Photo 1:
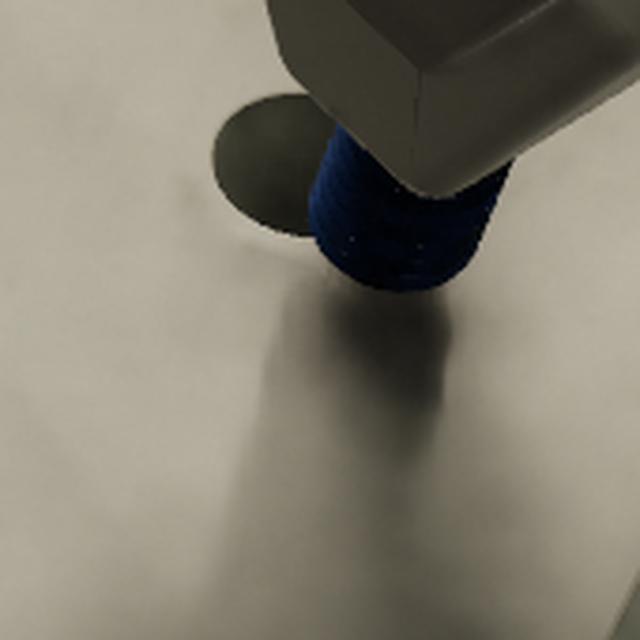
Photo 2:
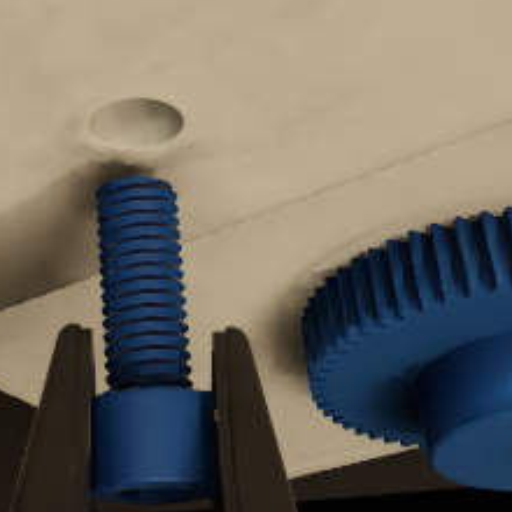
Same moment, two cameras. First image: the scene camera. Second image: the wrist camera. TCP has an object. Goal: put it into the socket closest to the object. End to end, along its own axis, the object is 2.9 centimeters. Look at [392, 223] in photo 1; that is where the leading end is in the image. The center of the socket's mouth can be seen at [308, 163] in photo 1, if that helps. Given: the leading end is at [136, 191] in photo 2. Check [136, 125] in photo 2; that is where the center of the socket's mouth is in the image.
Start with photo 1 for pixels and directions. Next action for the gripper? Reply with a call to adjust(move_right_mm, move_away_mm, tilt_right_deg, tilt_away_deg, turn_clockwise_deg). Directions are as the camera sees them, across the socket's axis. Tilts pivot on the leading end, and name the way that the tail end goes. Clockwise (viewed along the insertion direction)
adjust(-4.3, 5.6, -7, 7, 0)
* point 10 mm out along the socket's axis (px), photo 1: [332, 19]
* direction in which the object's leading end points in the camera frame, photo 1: [-0.25, 0.53, 0.81]
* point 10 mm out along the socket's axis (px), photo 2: [141, 217]
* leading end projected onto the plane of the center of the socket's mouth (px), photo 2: [134, 163]
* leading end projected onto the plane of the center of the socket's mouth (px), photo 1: [384, 267]
